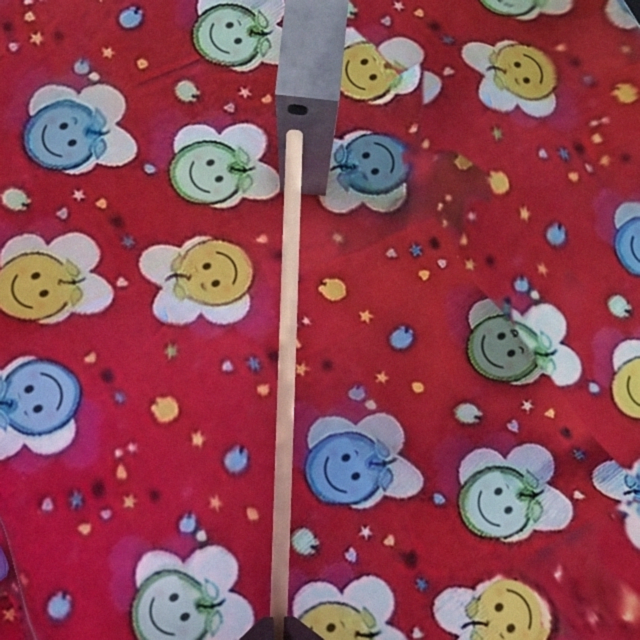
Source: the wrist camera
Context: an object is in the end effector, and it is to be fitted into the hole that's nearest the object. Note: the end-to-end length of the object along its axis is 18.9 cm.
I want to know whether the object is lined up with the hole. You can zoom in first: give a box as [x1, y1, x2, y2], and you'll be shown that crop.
[190, 60, 380, 250]
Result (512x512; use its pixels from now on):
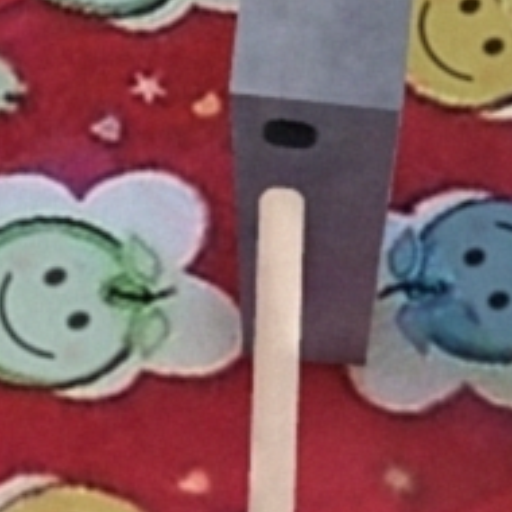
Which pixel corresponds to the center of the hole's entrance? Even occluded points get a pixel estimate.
(290,134)
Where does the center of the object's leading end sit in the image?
(281,196)
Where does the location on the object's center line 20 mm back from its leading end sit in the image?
(276,374)
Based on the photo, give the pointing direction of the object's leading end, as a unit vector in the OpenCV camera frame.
[0.02, -0.98, 0.18]
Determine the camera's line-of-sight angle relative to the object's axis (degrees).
63
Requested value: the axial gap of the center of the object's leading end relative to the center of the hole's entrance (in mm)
6
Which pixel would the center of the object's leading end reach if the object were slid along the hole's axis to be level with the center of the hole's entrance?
(287,144)
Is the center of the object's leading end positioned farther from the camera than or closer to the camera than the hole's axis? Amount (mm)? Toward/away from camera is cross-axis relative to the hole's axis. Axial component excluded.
2 mm farther
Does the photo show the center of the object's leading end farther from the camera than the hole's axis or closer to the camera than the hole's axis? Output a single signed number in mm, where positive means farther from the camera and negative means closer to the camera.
+2
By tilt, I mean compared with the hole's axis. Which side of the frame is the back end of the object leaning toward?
Right
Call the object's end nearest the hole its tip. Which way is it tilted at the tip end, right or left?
left
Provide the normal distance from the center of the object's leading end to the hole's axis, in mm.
2
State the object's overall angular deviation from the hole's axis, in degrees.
4
